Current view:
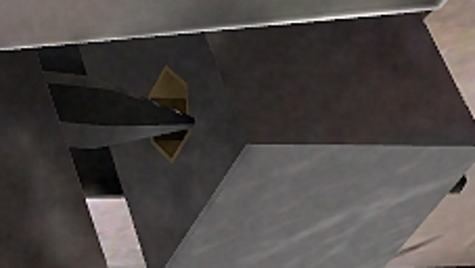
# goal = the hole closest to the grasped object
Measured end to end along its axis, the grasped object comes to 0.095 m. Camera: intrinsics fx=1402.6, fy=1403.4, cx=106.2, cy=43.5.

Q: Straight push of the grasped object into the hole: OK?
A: Not yet. Swing the grasped object's tail end 4° down in the image and 12° away from the camera, pivoting on its leading end. Shift the grasped object 0.9 mm up in the image and 9.1 mm away from the camera. Then guide it straight in.
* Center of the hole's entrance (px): [168, 114]
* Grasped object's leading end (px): [193, 122]
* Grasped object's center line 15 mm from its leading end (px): [85, 111]
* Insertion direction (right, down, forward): [0.91, 0.04, 0.41]
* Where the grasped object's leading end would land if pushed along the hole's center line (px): [205, 122]
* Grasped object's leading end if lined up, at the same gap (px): [157, 113]
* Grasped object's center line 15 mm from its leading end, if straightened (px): [70, 120]
